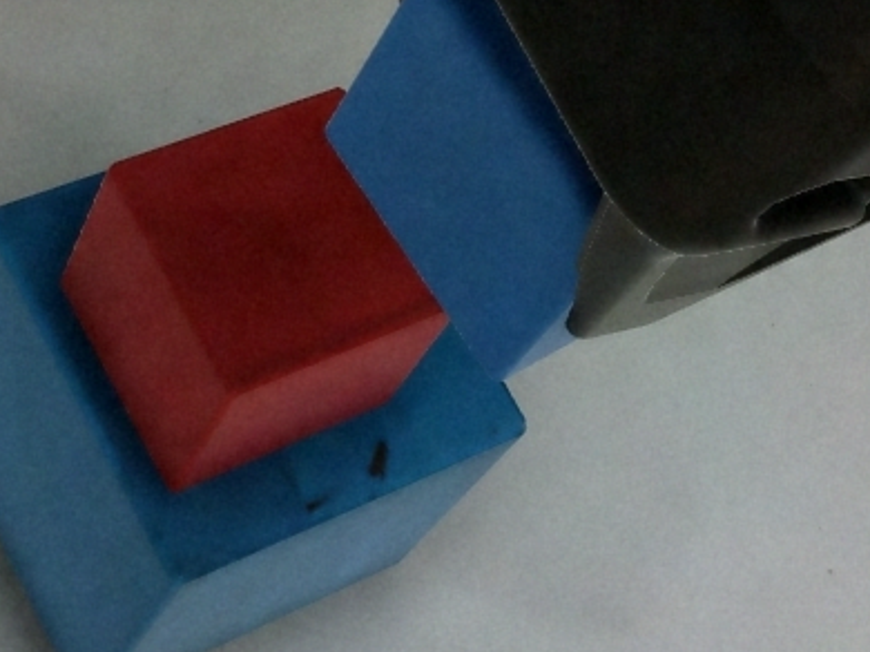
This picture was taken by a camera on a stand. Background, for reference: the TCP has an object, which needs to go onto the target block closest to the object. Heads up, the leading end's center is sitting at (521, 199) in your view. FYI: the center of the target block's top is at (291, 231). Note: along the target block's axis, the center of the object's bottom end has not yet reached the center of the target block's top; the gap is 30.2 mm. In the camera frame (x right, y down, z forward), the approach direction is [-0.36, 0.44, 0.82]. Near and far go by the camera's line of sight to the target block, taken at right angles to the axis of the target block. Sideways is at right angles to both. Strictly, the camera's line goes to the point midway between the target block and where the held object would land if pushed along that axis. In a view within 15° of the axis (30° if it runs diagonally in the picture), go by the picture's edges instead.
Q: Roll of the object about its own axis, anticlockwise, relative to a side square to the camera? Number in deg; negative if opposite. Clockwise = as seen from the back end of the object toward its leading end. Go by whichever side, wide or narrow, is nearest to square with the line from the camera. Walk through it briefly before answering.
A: Across its leading end, its midline runs from (437, 77) to (608, 324)
Square to the camera, that would run from (402, 103) to (640, 295)
So it's rolled about 20° clockwise
=> -20
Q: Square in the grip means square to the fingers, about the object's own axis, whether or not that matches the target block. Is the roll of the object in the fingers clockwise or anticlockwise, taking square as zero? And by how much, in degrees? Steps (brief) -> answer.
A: Across its leading end, its midline runs from (437, 77) to (608, 324)
Square in the fingers, that would run from (451, 71) to (594, 330)
So it's rolled about 7° anticlockwise
=> 7° anticlockwise
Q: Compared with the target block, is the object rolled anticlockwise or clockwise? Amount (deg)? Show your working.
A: Across its leading end, its midline runs from (437, 77) to (608, 324)
Matched to the target block, that would run from (448, 72) to (596, 329)
So it's rolled about 6° anticlockwise
=> 6° anticlockwise
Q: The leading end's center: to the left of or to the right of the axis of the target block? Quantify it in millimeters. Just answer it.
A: 17.1 mm right
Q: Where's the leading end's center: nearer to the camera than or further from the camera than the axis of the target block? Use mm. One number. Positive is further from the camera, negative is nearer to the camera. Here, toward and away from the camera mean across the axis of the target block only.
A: -0.8
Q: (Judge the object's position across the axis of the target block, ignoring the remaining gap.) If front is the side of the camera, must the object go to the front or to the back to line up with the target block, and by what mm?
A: To the back, 0.8 mm.
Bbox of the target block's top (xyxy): [105, 81, 470, 396]
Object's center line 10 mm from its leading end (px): (561, 150)
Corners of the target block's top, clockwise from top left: (105, 161), (345, 81), (470, 300), (231, 396)
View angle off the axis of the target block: 32°
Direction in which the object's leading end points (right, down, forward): [-0.37, 0.43, 0.82]
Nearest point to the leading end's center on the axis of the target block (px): (378, 90)
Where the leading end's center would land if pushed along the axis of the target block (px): (420, 329)
